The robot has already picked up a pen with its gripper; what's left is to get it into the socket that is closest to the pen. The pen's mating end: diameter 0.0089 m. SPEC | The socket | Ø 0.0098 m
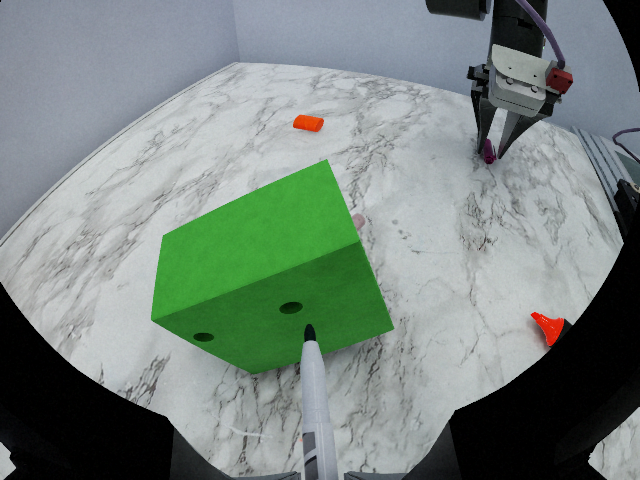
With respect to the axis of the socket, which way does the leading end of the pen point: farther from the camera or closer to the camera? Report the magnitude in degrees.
farther, 4°

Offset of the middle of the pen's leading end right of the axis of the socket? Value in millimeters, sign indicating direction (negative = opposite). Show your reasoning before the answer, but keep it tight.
Leading end at [309, 323], socket at [291, 308]
Gap along the axis ≈ 9.2 mm
Pushed straight in, it lands at [304, 303]
Its miss has a component of 14.3 px right
Scale that way ≈ 2.46 px/mm
Offset = 14.3 / 2.46 = 5.8 mm
Answer: +5.8

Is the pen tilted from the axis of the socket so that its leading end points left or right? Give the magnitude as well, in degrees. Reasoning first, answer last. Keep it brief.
Leading end at [309, 323]
50 mm back along its center line: [319, 453]
If it were straight, that would be at [338, 451]
The difference has a component of 18.5 px left
At about 3.11 px/mm, that's 18.5 / 3.11 = 5.9 mm
Its tail end leans asin(5.9 / 50) = 7° that way, so its leading end points right
Answer: right, 7°

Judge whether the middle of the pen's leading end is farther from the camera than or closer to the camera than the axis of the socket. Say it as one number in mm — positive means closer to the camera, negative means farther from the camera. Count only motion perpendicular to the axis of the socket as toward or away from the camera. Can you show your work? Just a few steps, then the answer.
Leading end at [309, 323], socket at [291, 308]
Gap along the axis ≈ 9.2 mm
Pushed straight in, it lands at [304, 303]
Its miss has a component of 1.6 px closer to the camera
Scale that way ≈ 1.22 px/mm
Offset = 1.6 / 1.22 = 1.3 mm
Answer: +1.3

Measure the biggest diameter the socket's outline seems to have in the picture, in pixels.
24 px

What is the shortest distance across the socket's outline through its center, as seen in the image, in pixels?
12 px

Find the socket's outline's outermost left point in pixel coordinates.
[279, 310]

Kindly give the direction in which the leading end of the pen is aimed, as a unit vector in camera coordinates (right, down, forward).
[-0.08, -0.69, 0.71]

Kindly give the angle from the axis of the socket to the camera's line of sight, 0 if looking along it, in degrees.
60°
